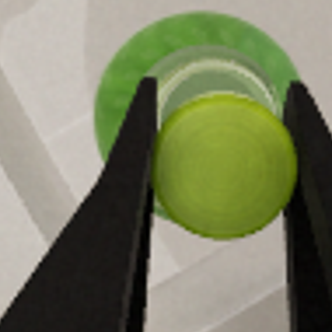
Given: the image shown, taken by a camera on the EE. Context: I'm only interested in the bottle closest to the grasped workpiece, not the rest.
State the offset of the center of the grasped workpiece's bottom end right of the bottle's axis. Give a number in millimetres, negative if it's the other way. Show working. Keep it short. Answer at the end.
Leading end at (221, 162), bottle at (218, 127)
Gap along the axis ≈ 3.5 mm
Pushed straight on, it lands at (220, 160)
Its miss has a component of 1.8 px right
Scale that way ≈ 4.55 px/mm
Offset = 1.8 / 4.55 = 0.4 mm
Final answer: 0.4
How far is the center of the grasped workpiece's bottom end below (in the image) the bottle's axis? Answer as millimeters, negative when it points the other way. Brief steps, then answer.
Leading end at (221, 162), bottle at (218, 127)
Gap along the axis ≈ 3.5 mm
Pushed straight on, it lands at (220, 160)
Its miss has a component of 33.4 px down in the image
Scale that way ≈ 4.56 px/mm
Offset = 33.4 / 4.56 = 7.3 mm
Final answer: 7.3
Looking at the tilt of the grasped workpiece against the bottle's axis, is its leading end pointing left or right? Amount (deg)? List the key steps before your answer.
Leading end at (221, 162)
10 mm back along its center line: (223, 168)
If it were straight, that would be at (226, 167)
The difference has a component of 3.0 px left
At about 4.98 px/mm, that's 3.0 / 4.98 = 0.6 mm
Its back end leans asin(0.6 / 10) = 3° that way, so its leading end points right
Final answer: Right, 3°
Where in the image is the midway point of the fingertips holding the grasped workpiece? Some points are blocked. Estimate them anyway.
(221, 94)
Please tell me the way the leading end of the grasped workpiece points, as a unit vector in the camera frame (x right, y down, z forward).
[-0.06, -0.01, 1.00]
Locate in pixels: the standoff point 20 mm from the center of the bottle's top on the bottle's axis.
(228, 132)
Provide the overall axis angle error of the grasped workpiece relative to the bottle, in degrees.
4°
